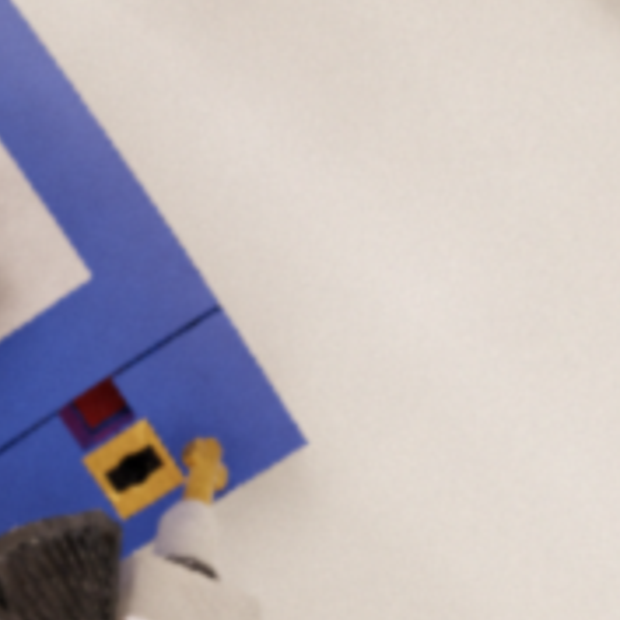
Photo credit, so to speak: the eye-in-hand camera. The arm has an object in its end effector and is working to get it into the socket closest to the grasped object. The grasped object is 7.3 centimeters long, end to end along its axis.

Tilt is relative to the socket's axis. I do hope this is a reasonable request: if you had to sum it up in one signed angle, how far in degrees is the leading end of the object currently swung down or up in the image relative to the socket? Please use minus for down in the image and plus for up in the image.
+27°
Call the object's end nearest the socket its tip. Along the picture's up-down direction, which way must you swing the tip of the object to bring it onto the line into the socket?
Downward
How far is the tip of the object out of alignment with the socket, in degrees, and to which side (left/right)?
10 degrees, right
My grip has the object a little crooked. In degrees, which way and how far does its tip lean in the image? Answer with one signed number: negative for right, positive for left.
-10°
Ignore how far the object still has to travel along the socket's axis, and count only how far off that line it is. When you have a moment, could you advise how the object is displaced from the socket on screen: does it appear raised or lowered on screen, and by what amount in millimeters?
Raised, 9 mm
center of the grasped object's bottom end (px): (210, 442)
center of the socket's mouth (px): (134, 469)
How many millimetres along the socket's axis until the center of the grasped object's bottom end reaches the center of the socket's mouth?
Hard to tell when looking along the axis: about 0 to 22 mm. A side view would help.
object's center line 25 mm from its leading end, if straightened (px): (215, 463)
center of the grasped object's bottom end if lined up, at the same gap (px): (131, 482)
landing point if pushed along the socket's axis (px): (208, 432)
